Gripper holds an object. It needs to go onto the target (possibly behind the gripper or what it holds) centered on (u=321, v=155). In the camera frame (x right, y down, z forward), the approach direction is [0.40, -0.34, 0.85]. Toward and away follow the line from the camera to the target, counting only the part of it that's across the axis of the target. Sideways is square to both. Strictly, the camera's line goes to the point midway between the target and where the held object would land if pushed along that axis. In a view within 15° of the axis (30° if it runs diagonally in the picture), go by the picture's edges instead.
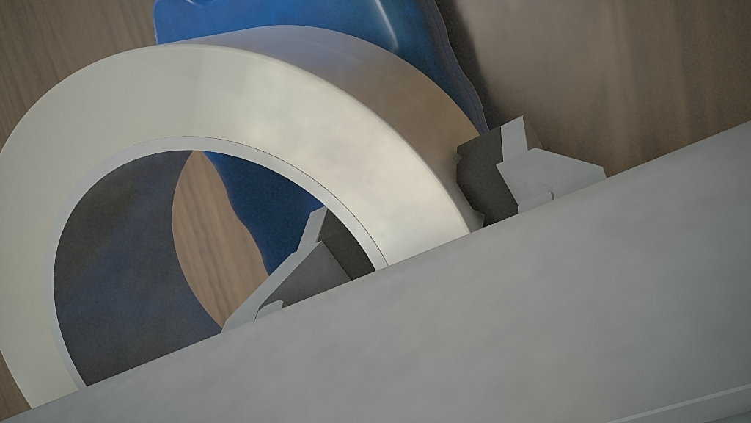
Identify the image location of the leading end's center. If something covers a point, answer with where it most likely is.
[299, 245]
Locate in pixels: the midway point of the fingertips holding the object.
[431, 187]
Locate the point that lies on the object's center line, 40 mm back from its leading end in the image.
[235, 311]
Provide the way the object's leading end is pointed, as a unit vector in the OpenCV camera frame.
[0.25, -0.32, 0.91]
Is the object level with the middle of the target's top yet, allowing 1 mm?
No
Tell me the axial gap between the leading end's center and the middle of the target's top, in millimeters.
22 mm
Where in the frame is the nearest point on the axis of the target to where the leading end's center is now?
[283, 177]
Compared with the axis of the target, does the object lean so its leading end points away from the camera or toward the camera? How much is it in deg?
Away, 9 degrees
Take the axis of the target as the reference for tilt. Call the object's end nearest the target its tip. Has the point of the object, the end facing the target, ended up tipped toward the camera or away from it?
Away from it
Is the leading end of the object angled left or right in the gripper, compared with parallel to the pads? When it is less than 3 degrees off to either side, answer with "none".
none
